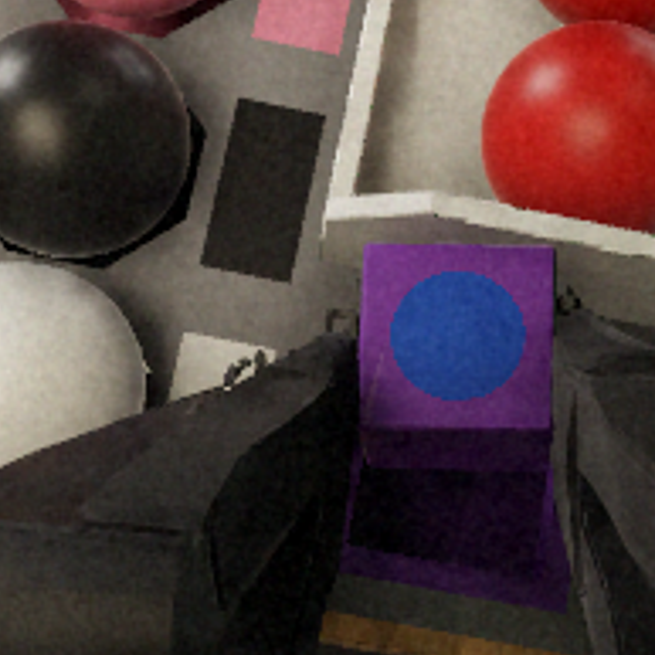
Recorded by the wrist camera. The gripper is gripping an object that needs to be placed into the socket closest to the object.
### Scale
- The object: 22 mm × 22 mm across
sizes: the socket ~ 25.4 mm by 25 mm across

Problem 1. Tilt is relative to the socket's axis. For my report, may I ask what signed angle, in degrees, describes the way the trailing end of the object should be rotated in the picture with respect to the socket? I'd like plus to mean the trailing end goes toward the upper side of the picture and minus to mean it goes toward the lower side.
-4°
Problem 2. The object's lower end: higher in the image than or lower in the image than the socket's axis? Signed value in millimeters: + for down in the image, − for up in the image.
-9.5
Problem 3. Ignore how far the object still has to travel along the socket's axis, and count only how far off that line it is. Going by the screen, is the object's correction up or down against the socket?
The correction is down on the screen.
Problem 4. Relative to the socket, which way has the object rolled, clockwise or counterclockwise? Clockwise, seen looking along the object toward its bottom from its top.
Counterclockwise
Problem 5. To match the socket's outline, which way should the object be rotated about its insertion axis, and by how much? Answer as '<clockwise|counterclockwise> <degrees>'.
clockwise 9
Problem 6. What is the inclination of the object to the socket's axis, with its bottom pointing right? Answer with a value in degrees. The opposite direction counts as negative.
8
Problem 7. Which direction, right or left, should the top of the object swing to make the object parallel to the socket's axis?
Right
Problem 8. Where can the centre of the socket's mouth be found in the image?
(461, 464)
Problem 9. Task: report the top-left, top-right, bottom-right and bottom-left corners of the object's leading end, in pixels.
(375, 299), (546, 302), (546, 472), (367, 468)
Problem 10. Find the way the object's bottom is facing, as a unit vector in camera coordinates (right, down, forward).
[0.02, 0.33, 0.94]
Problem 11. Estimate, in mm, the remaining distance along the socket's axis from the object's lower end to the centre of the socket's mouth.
Can't tell exactly when looking along the axis: probably 2 to 22 mm. A look from the side would help.
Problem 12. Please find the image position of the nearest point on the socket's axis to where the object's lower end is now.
(465, 459)
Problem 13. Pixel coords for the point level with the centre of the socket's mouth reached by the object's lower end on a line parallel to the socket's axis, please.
(454, 391)
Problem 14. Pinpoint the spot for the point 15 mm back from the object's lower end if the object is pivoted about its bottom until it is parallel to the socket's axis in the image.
(475, 359)
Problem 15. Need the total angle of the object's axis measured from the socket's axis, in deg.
8
